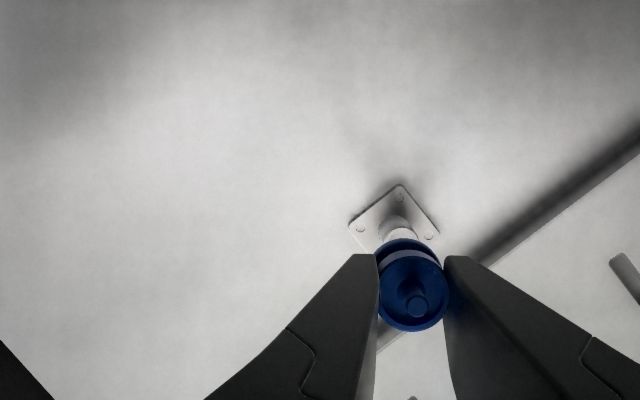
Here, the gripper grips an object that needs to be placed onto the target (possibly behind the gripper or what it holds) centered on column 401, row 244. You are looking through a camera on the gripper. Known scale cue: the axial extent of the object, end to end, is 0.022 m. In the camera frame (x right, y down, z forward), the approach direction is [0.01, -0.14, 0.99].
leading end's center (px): (403, 274)
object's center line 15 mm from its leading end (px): (412, 294)
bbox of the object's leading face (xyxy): [366, 237, 440, 310]
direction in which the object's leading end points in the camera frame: [0.04, -0.11, 0.99]
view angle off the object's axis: 14°
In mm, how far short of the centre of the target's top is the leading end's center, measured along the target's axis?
Hard to tell when looking along the axis: about 12 to 27 mm. A side view would settle it.
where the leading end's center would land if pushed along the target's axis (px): (391, 249)
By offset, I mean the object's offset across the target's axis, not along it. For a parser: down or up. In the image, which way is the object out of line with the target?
down
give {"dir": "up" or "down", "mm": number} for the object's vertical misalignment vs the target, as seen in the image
{"dir": "down", "mm": 1.3}
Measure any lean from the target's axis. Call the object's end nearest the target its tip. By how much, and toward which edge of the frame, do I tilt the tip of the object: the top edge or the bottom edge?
2° toward the top edge
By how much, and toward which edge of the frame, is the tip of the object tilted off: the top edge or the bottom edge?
2° toward the bottom edge
